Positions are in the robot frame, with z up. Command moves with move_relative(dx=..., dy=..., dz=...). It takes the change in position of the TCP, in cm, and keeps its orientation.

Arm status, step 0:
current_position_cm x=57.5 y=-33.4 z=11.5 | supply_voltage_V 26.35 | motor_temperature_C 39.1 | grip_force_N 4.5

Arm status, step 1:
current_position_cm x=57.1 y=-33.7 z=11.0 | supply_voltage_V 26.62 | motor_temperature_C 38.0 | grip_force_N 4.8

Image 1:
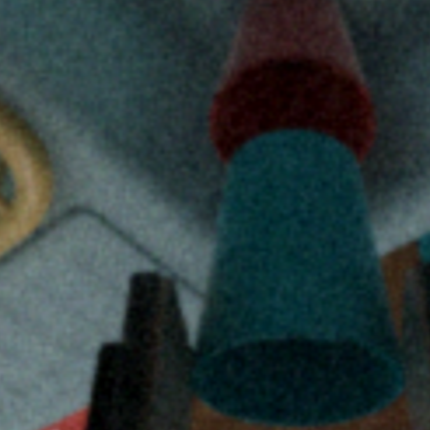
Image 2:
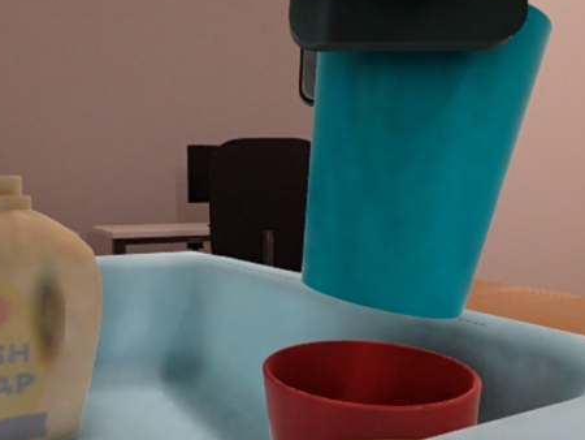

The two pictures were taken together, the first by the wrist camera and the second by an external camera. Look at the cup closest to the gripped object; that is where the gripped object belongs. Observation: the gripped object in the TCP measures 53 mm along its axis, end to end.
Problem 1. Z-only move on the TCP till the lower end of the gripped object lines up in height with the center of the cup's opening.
move_relative(dx=0.0, dy=0.0, dz=-1.5)

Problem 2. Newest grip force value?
4.8 N

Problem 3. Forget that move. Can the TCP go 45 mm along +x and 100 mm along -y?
move_relative(dx=4.5, dy=-10.0, dz=0.0)

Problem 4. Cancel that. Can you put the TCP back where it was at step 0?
move_relative(dx=0.4, dy=0.3, dz=0.5)
